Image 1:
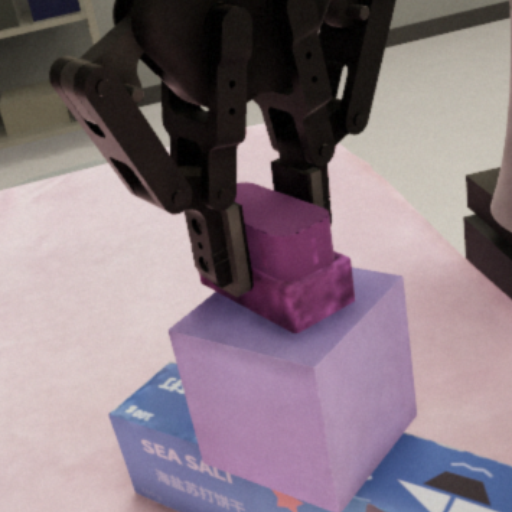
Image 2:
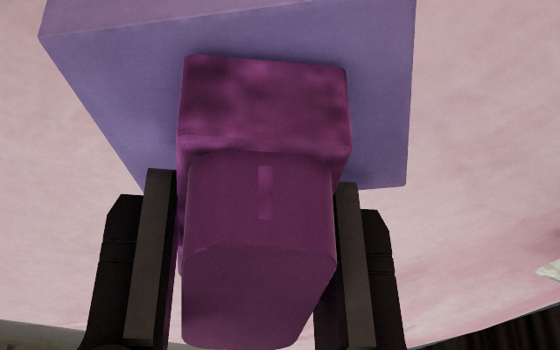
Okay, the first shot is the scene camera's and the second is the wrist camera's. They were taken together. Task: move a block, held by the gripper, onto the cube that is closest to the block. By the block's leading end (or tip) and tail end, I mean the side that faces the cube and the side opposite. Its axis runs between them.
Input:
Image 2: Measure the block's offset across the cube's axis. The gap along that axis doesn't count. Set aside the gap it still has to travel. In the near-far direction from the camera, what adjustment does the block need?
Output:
Move it nearer the camera.

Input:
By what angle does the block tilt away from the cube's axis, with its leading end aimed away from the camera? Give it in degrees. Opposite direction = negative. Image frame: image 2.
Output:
+2

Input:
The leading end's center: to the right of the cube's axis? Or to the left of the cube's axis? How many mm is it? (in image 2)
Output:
Left, 0.2 mm

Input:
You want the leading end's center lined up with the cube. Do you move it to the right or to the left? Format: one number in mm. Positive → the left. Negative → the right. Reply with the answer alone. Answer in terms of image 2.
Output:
-0.2

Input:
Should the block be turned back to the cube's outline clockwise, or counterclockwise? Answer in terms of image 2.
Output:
counterclockwise
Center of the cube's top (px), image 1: (286, 301)
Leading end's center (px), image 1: (274, 291)
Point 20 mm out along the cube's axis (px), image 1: (278, 257)
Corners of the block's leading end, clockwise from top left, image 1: (199, 282), (256, 254), (357, 300), (295, 335)
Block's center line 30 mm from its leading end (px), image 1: (263, 224)
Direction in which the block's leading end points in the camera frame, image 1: [0.18, 0.86, 0.48]
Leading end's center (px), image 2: (250, 153)
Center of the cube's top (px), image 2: (252, 126)
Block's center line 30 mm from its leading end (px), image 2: (249, 275)
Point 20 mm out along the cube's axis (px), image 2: (250, 206)
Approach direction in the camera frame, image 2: [-0.01, -0.86, 0.51]
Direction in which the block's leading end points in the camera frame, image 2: [-0.01, -0.85, 0.53]
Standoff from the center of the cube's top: 2.8 mm
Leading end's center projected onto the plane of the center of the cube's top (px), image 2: (250, 143)
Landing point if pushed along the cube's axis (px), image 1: (275, 297)

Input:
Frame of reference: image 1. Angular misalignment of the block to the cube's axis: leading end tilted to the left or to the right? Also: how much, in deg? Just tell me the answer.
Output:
Left, 1°
